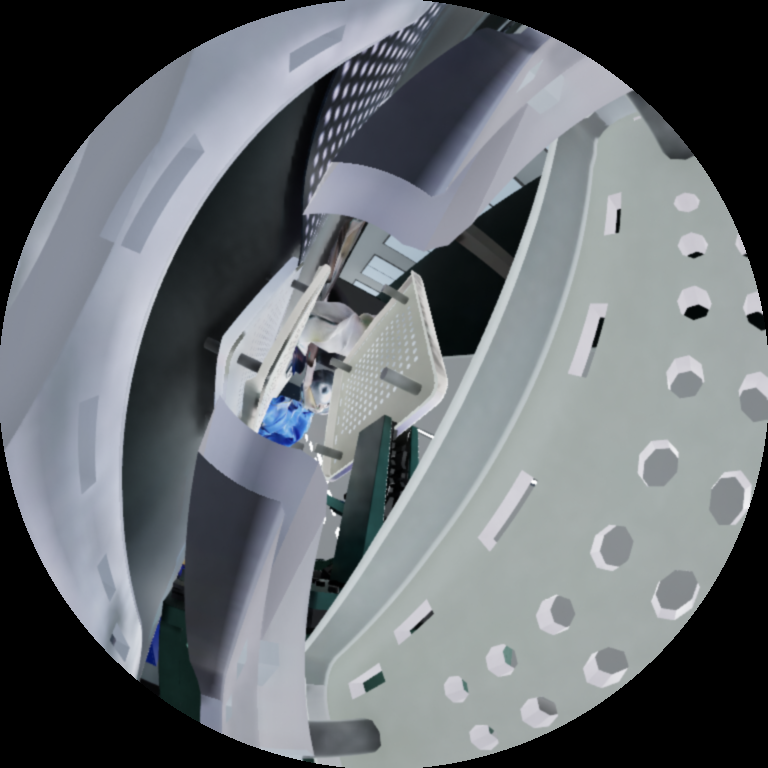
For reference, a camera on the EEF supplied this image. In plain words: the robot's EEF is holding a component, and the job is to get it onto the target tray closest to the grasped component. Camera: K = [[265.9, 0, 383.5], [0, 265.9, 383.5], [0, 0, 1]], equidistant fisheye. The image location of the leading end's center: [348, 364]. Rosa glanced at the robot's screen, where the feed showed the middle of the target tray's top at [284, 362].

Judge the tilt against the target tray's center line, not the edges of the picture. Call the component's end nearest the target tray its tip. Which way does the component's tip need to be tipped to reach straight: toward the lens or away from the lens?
Away from the lens, by 5°.
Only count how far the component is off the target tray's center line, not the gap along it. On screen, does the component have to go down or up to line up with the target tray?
Down
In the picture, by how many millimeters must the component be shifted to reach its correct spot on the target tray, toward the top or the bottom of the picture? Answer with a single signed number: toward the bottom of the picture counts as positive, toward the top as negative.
+17.1 mm
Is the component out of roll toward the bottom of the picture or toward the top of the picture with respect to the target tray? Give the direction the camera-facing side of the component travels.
up
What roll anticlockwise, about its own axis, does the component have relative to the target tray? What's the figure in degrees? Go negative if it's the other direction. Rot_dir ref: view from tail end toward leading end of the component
-6
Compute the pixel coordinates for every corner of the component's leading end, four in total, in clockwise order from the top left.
[386, 282], [388, 374], [312, 453], [329, 360]
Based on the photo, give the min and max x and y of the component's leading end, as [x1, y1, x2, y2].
[312, 282, 388, 453]
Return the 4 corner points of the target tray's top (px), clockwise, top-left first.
[335, 262], [292, 356], [248, 457], [267, 379]
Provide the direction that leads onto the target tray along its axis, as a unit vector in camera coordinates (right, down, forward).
[-0.86, -0.40, -0.32]
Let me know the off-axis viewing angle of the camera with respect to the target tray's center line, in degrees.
87
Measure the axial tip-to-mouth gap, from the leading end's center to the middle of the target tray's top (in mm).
39.2
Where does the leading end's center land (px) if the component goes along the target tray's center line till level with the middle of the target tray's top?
[293, 338]
